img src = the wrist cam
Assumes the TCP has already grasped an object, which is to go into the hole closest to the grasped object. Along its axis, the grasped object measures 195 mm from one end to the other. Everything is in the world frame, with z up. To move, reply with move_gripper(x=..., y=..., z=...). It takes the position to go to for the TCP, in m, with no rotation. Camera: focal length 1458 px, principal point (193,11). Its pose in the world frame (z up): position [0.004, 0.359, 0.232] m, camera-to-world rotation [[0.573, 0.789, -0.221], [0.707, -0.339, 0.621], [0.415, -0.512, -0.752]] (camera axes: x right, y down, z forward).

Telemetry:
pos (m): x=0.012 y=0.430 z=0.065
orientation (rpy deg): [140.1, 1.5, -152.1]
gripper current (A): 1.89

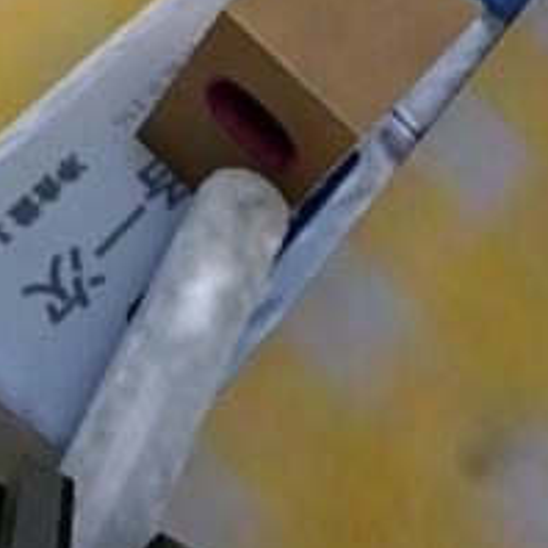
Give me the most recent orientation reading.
[140.1, 1.5, -152.1]
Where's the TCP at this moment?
x=0.012 y=0.430 z=0.065
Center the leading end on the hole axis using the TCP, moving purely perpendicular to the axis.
move_gripper(x=0.006, y=0.429, z=0.070)
